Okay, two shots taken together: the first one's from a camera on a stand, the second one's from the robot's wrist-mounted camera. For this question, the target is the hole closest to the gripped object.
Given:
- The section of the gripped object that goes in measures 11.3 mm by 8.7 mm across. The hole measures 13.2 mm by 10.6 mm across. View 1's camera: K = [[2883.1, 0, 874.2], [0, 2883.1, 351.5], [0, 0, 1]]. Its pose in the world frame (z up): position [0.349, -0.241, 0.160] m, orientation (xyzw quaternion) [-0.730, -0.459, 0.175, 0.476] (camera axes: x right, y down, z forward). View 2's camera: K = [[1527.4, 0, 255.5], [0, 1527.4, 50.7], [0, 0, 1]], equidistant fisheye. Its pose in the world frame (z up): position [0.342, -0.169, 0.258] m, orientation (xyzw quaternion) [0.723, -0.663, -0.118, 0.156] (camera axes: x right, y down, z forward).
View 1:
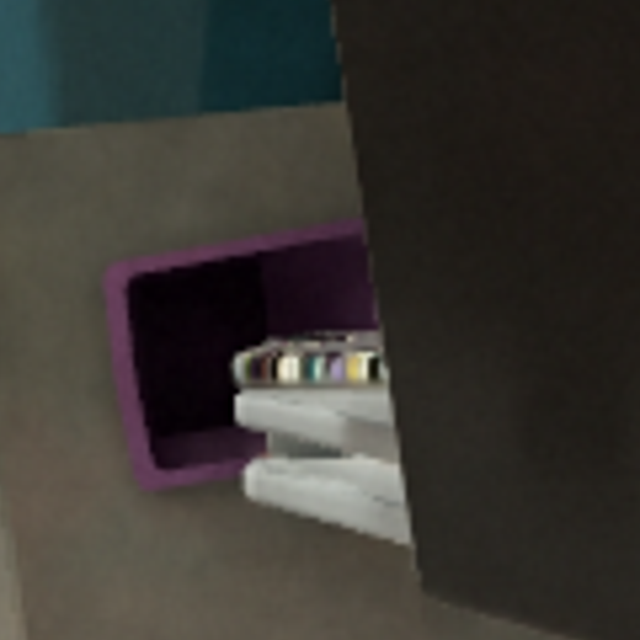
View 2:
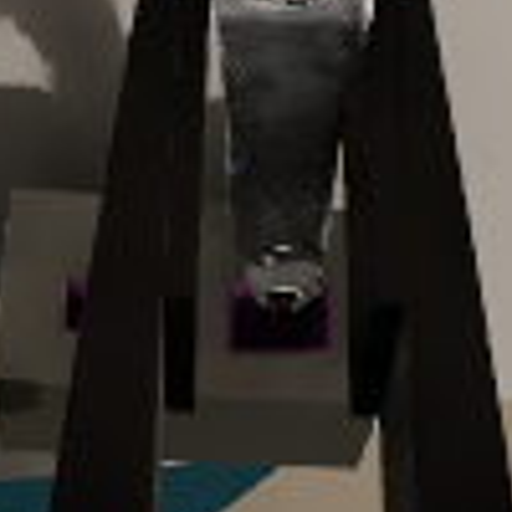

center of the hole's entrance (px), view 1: (261, 350)
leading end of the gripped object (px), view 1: (287, 408)
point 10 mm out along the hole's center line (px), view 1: (337, 356)
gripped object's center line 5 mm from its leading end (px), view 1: (334, 413)
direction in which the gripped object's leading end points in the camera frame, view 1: [-0.62, -0.03, 0.78]
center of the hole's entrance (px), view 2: (280, 318)
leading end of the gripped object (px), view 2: (282, 290)
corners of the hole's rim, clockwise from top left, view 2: (232, 281), (327, 286), (329, 354), (231, 349)
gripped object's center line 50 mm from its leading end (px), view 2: (289, 52)
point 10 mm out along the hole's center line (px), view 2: (288, 281)
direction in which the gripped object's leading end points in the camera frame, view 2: [0.00, 0.64, 0.77]
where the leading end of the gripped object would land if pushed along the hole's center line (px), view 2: (280, 299)
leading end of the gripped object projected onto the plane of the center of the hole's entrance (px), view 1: (267, 406)
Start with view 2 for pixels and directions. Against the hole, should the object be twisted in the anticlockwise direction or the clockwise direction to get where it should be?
anticlockwise
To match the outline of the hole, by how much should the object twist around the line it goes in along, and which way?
Anticlockwise, 2.6°.
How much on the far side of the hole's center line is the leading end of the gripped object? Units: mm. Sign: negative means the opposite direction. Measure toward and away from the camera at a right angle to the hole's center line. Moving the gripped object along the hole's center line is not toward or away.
+3
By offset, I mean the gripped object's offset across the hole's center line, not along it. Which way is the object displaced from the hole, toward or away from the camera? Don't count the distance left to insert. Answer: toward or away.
away
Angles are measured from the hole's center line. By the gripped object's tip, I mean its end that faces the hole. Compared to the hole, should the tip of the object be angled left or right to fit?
Left.
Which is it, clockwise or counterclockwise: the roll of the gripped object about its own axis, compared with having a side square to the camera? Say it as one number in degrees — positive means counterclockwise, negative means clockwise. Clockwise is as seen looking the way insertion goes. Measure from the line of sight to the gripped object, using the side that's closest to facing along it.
-0.9
